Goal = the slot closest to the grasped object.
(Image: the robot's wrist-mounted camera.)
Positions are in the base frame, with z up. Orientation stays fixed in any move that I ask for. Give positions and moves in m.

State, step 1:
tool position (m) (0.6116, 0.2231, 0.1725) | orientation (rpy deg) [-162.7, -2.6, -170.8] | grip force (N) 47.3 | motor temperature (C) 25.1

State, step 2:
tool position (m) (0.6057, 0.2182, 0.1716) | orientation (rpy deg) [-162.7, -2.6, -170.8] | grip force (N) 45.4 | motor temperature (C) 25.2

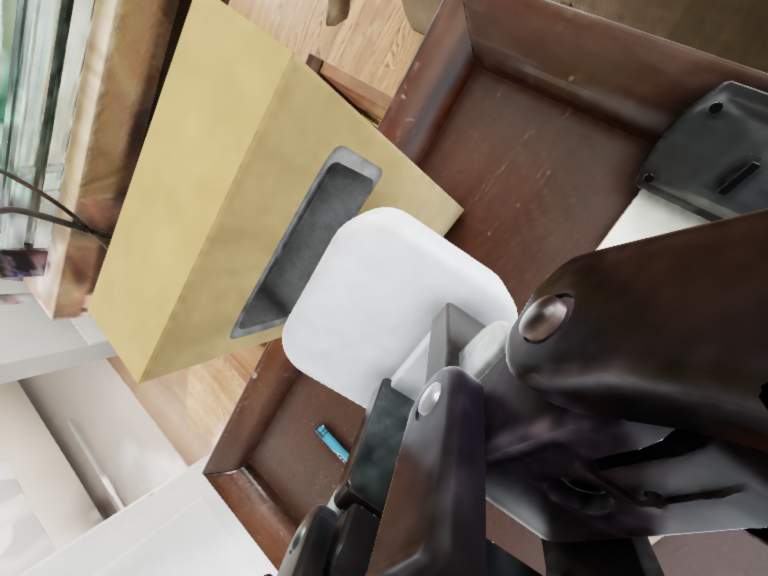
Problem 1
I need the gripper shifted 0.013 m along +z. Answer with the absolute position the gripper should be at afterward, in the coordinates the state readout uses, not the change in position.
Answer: (0.6057, 0.2182, 0.1846)

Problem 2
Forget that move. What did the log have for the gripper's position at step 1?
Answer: (0.6116, 0.2231, 0.1725)
